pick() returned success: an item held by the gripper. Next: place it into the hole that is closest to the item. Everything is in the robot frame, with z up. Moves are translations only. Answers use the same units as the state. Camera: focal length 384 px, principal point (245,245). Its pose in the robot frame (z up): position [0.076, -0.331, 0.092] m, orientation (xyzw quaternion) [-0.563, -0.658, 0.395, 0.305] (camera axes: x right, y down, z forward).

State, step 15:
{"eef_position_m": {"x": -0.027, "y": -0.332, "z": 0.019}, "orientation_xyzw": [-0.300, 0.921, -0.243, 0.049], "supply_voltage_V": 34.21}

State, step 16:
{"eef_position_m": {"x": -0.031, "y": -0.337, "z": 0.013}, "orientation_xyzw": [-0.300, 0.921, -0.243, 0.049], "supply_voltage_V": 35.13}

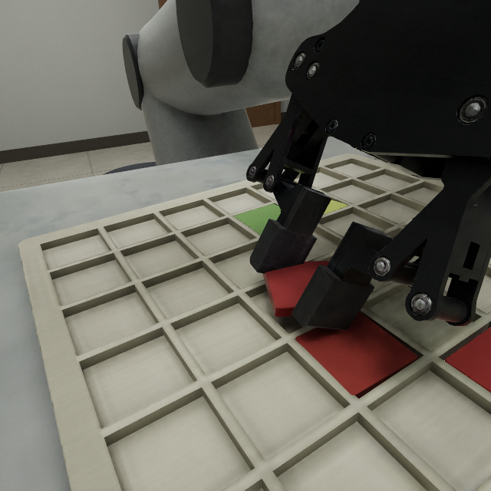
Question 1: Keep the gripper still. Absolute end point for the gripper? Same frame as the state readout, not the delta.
{"x": -0.031, "y": -0.337, "z": 0.013}
